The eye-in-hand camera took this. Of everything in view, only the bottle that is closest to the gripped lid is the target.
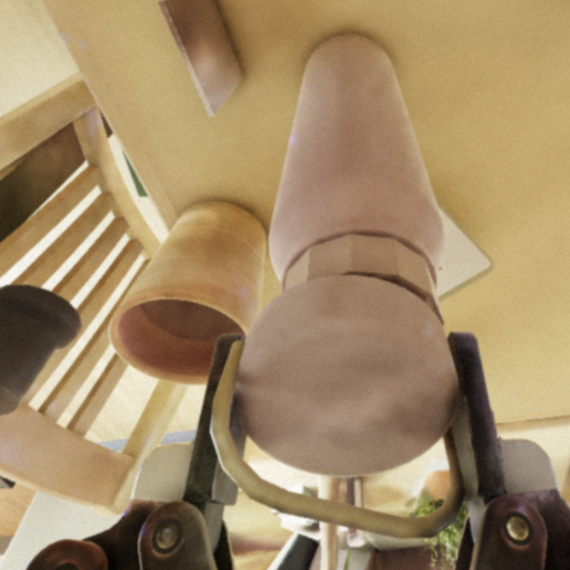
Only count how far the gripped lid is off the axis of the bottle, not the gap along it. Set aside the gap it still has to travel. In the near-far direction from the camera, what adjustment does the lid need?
Move it farther from the camera.

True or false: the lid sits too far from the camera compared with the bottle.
False

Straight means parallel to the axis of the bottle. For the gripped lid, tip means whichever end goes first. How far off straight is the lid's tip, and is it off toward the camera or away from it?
8.6°, away from the camera

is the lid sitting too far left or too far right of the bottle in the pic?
too far left

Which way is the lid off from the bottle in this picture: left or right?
left
